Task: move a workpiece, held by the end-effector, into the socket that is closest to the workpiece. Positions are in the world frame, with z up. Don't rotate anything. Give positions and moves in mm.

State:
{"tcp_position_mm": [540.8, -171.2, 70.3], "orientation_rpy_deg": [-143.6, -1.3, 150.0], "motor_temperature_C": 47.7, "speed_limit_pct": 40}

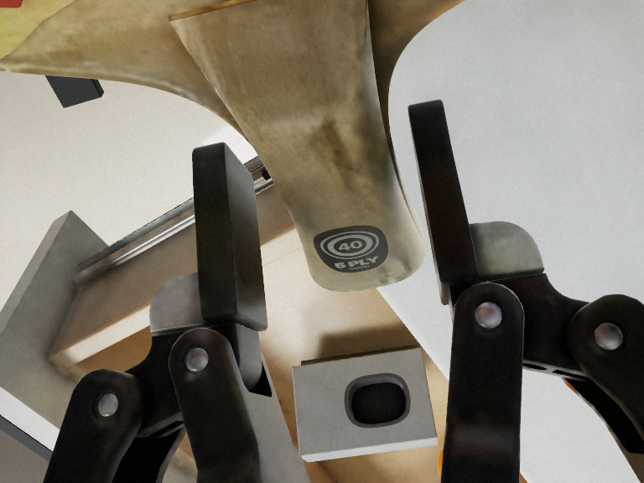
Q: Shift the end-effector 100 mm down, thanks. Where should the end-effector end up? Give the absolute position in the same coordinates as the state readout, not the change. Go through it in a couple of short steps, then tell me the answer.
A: Now at [540.8, -171.2, 70.3]
Move by [0.0, 0.0, -100.0]
x: 540.8 + 0.0 = 540.8
y: -171.2 + 0.0 = -171.2
z: 70.3 - 100.0 = -29.7
=> [540.8, -171.2, -29.7]
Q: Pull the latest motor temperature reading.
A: 47.7 C
